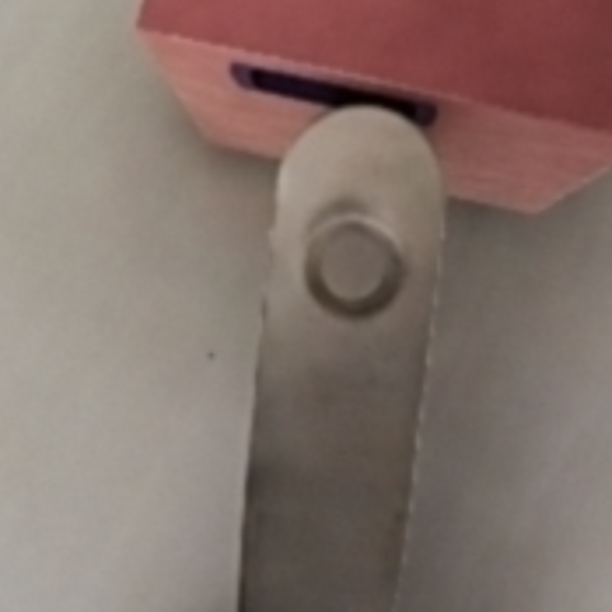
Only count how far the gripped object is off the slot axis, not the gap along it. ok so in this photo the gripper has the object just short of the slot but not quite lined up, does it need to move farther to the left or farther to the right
farther to the left
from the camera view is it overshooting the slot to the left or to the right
to the right
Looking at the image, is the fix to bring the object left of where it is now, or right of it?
The fix is to bring it left.
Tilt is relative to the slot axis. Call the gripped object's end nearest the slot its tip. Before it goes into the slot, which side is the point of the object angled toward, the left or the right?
It's angled toward the left.
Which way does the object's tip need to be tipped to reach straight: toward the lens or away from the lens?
Away from the lens, by 5°.
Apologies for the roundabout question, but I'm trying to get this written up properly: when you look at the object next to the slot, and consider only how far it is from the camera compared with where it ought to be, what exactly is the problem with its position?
It's too close to the camera
